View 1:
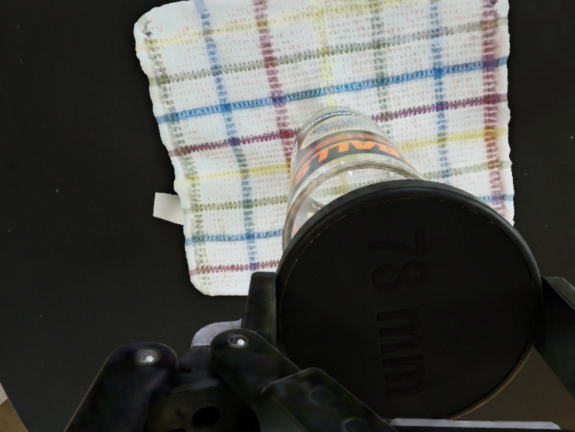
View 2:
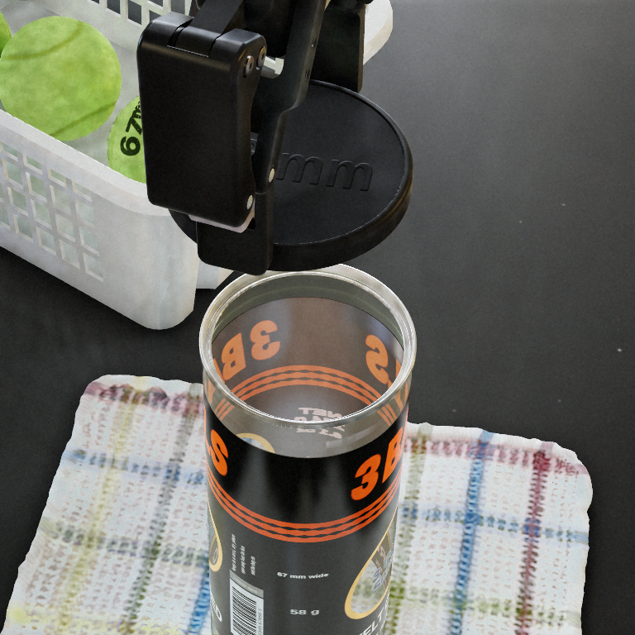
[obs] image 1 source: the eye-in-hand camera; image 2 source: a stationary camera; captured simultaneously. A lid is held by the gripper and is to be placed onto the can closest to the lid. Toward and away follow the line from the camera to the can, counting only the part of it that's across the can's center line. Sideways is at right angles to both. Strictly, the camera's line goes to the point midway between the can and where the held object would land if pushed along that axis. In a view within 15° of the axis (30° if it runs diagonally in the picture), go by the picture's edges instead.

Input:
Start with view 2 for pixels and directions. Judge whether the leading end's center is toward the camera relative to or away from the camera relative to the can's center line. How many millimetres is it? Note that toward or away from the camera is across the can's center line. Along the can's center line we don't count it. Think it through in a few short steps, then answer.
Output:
View 2: leading end at (287, 180), can at (308, 338)
View 1: leading end at (400, 304), can at (367, 244)
Let g be the gap along the axis, d the offset away from view 2's camera, and s the offset to the right in view 2
s ≈ -8.4 mm
In view 2 it looks 49.6 mm out along the axis: 0.65 g + 0.76 d + 0.01 s = 49.6
In view 1 it looks 4.1 mm across the axis (right is positive): 1.0 d = 4.1
Solving: g = 71.6 mm, d = 4.1 mm
So: away, 4.1 mm
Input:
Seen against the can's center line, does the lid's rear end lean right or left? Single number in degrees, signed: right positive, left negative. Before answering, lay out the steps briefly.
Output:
Leading end at (287, 180)
10 mm back along its center line: (287, 157)
If it were straight, that would be at (287, 157)
The difference has a component of 0.2 px left
At about 3.2 px/mm, that's 0.2 / 3.2 = 0.1 mm
Its rear end leans asin(0.1 / 10) = 1° that way, so its leading end points right
So: -1
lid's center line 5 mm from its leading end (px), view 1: (403, 312)
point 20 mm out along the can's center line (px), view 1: (372, 262)
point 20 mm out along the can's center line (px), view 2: (309, 300)
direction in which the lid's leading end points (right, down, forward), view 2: [-0.02, 0.66, 0.75]
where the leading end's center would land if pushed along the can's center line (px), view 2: (283, 328)
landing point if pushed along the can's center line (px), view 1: (370, 224)
